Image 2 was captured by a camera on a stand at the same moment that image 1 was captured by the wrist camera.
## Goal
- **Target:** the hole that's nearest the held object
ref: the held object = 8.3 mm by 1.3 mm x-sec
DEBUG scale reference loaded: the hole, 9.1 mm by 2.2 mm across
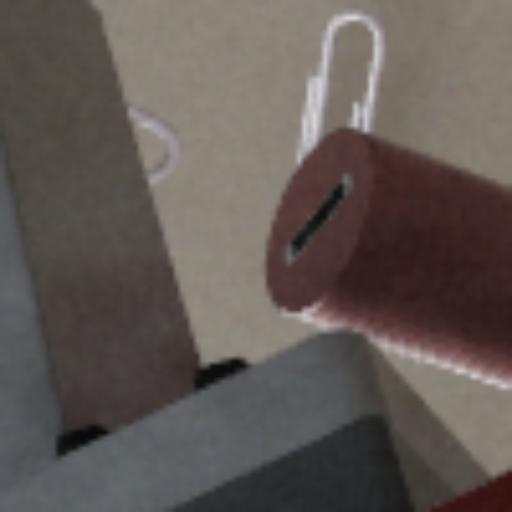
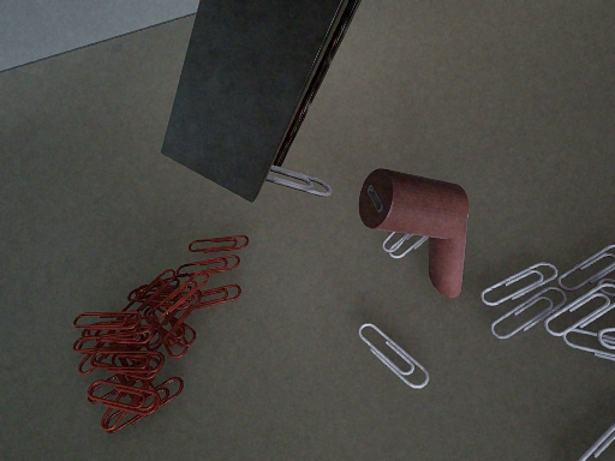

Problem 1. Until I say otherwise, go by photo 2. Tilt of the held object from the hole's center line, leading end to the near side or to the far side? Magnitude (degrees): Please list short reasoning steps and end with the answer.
If it were straight, the held object would be seen about 63° from end-on
It's seen about 67° from end-on
Its rear end leans 67 - 63 = 4° to the far side, so its leading end points to the near side
=> Near side, 4 degrees
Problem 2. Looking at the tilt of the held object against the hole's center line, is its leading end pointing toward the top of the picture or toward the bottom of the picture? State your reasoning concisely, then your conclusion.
Leading end at [331, 191]
10 mm back along its center line: [298, 181]
If it were straight, that would be at [298, 185]
The difference has a component of 4.0 px toward the top of the picture
At about 3.77 px/mm, that's 4.0 / 3.77 = 1.1 mm
Its rear end leans asin(1.1 / 10) = 6° that way, so its leading end points toward the bottom of the picture
=> Down
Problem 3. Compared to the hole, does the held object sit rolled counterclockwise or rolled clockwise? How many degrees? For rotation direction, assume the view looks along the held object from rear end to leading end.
Counterclockwise, 3 degrees
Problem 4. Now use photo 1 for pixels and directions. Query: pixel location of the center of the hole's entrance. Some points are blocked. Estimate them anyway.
[317, 219]
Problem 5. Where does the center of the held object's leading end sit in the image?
[173, 169]
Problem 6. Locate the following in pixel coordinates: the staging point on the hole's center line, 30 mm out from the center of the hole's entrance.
[11, 101]
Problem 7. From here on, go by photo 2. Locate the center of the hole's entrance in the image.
[374, 198]
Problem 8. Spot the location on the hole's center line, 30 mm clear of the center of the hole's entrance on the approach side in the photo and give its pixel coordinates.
[278, 181]
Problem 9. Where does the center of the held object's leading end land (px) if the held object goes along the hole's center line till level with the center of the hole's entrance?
[375, 198]
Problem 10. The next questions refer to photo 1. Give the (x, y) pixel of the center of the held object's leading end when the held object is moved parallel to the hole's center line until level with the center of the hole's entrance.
[315, 222]
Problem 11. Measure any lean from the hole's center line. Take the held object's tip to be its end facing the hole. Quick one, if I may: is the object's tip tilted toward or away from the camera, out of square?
Away
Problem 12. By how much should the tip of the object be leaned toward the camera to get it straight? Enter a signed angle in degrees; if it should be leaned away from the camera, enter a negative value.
6°
